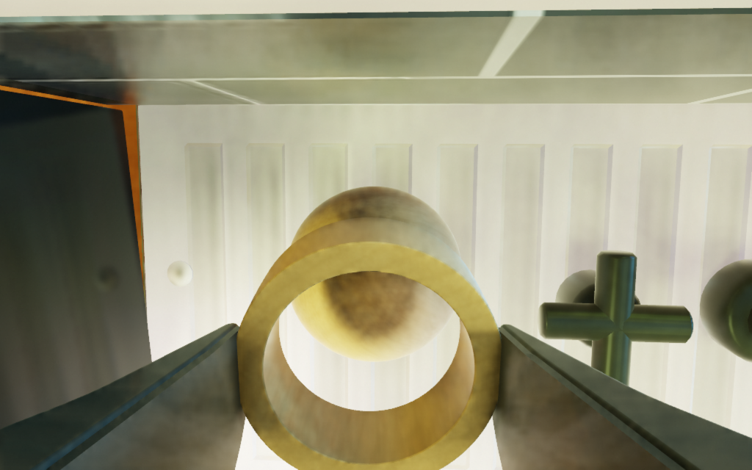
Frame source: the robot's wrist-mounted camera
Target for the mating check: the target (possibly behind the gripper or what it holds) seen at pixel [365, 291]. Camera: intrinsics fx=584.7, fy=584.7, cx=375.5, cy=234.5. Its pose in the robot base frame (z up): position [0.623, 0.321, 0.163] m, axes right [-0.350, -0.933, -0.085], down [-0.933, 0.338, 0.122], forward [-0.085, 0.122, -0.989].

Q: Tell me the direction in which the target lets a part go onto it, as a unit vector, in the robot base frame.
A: [0.00, 0.00, -1.00]

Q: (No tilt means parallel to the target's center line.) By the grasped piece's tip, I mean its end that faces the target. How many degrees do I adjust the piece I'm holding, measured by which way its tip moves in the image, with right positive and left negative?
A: 5°

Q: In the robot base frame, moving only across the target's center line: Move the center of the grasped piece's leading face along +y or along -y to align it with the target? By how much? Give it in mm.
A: +y, 0.8 mm

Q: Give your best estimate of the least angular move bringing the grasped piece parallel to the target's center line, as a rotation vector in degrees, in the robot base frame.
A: [-2, 9, 0]

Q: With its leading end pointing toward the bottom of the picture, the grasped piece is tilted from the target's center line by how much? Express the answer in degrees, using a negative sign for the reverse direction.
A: -8

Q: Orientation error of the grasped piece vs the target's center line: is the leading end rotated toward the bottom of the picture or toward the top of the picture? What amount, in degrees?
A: Up, 8°

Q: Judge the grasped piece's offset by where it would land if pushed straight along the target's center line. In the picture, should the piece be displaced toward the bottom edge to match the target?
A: No

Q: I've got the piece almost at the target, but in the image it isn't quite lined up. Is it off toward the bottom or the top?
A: bottom

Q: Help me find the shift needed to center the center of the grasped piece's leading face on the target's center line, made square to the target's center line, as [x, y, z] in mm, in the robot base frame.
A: [4.3, 0.8, 0.0]

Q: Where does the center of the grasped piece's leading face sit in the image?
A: (369, 330)

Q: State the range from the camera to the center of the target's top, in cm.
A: 11.8 cm

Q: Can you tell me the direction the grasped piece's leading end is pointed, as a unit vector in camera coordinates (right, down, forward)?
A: [-0.01, -0.25, 0.97]

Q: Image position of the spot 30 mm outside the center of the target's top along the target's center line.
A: (344, 335)

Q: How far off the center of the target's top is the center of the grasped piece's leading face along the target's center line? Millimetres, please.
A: Can't tell exactly when looking along the axis: probably 9 to 22 mm. A look from the side would help.

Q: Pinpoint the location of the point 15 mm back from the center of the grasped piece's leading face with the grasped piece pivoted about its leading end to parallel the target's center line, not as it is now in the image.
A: (360, 358)

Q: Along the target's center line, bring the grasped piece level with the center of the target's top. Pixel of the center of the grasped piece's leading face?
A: (376, 310)

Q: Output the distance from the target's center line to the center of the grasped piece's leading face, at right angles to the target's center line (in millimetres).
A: 4.4 mm
